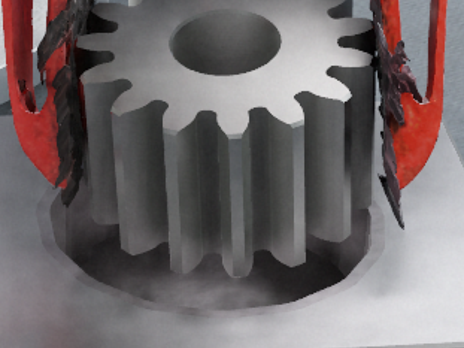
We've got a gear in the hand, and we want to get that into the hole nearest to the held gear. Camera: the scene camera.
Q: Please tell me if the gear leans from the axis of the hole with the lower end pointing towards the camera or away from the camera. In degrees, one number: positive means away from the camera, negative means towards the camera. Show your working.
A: If it were straight, the gear would be seen about 59° from end-on
It's seen about 51° from end-on
Its upper end leans 59 - 51 = 8° towards the camera, so its lower end points away from the camera
Final answer: +8
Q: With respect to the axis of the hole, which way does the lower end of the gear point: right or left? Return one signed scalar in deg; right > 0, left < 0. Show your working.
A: Lower end at (230, 183)
20 mm back along its center line: (226, 73)
If it were straight, that would be at (237, 62)
The difference has a component of 10.8 px left
At about 7.08 px/mm, that's 10.8 / 7.08 = 1.5 mm
Its upper end leans asin(1.5 / 20) = 4° that way, so its lower end points right
Final answer: +4
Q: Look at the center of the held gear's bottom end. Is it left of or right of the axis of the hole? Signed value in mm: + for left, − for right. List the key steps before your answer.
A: Lower end at (230, 183), hole at (211, 220)
Gap along the axis ≈ 4.4 mm
Pushed straight in, it lands at (228, 209)
Its miss has a component of 16.4 px right
Scale that way ≈ 6.83 px/mm
Offset = 16.4 / 6.83 = 2.4 mm
Final answer: -2.4
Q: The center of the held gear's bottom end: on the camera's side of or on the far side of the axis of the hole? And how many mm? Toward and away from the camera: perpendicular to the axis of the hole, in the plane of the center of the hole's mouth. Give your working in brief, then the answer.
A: Lower end at (230, 183), hole at (211, 220)
Gap along the axis ≈ 4.4 mm
Pushed straight in, it lands at (228, 209)
Its miss has a component of 11.8 px away from the camera
Scale that way ≈ 3.58 px/mm
Offset = 11.8 / 3.58 = 3.3 mm
Final answer: 3.3 mm to the far side
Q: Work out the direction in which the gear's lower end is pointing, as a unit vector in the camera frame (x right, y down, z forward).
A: [0.05, 0.74, 0.67]
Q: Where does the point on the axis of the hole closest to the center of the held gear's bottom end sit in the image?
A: (212, 194)
